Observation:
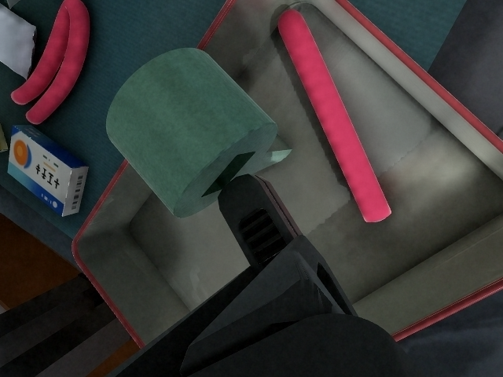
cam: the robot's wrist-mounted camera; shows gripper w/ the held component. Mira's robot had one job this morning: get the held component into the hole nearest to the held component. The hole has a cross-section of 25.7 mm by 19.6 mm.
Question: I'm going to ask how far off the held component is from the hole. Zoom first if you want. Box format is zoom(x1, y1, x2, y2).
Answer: zoom(160, 130, 320, 290)
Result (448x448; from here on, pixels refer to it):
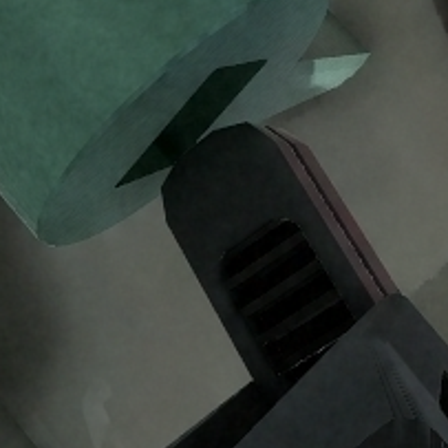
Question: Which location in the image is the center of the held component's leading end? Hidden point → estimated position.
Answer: (217, 146)
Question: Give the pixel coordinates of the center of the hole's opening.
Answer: (193, 121)
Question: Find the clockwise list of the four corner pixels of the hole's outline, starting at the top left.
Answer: (214, 68), (270, 57), (176, 164), (111, 189)
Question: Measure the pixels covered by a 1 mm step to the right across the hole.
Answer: 6.5
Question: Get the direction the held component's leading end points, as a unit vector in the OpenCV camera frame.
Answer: [-0.50, -0.83, 0.27]
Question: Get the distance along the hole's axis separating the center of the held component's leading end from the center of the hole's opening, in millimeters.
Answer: 5.2
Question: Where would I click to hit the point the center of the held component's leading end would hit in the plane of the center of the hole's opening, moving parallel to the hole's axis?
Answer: (194, 121)
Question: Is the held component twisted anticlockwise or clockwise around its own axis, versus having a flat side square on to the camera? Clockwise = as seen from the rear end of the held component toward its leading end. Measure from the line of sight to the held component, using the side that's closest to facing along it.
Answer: Anticlockwise
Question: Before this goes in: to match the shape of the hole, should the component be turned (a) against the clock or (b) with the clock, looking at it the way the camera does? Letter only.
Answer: a
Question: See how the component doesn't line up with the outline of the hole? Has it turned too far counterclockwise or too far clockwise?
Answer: clockwise
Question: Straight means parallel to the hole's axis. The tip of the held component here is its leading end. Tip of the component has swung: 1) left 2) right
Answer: 2
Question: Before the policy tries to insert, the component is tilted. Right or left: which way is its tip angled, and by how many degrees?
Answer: Right, 11 degrees
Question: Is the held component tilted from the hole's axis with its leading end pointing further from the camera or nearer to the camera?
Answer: Further
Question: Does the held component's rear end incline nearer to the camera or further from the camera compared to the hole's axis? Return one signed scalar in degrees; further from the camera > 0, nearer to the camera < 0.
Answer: -7
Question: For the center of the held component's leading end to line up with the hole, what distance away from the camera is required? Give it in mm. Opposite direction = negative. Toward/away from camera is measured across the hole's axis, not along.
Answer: -0.3
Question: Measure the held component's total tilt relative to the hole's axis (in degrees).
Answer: 13
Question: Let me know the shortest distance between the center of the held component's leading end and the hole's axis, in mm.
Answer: 0.3
